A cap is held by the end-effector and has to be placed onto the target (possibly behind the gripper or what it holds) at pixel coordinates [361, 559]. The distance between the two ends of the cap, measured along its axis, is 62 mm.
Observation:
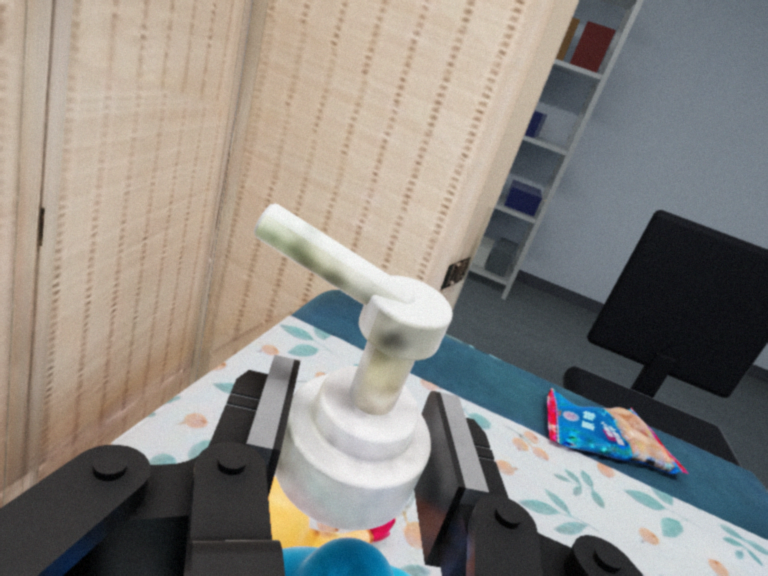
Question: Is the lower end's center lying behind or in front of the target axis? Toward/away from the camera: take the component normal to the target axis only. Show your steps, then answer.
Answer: Lower end at (343, 467), target at (361, 559)
Gap along the axis ≈ 33.0 mm
Pushed straight on, it lands at (309, 555)
Its miss has a component of 18.8 px toward the viewer
Scale that way ≈ 2.98 px/mm
Offset = 18.8 / 2.98 = 6.3 mm
Final answer: In front
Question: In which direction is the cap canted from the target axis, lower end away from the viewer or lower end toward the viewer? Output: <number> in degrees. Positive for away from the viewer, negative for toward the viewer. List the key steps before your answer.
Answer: Lower end at (343, 467)
50 mm back along its center line: (408, 310)
If it were straight, that would be at (408, 297)
The difference has a component of 10.8 px toward the viewer
At about 1.86 px/mm, that's 10.8 / 1.86 = 5.8 mm
Its rear end leans asin(5.8 / 50) = 7° that way, so its lower end points away from the viewer
Final answer: +7
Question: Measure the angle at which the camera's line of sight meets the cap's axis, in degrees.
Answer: 42
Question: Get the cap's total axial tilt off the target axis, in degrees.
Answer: 7
